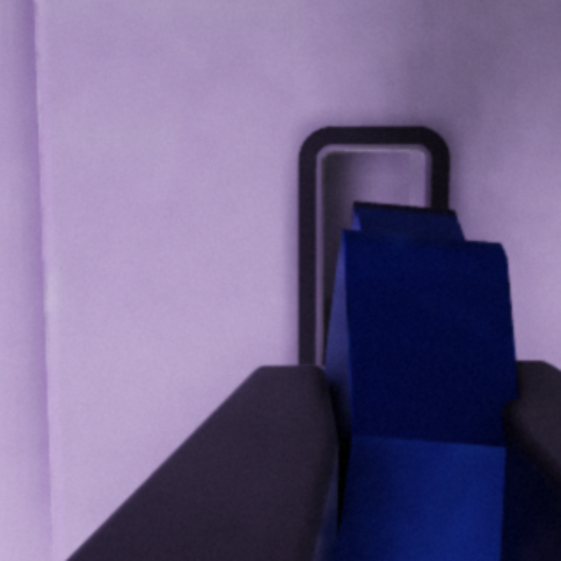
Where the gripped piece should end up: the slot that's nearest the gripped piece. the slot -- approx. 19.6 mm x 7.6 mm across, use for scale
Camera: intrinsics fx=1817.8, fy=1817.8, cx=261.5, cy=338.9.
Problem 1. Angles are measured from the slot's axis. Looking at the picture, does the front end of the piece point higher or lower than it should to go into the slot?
higher

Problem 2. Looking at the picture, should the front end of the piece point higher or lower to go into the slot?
lower

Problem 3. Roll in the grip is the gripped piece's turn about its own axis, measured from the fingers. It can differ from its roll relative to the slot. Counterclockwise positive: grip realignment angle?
+6°

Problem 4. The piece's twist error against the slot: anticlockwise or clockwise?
The twist error is clockwise.
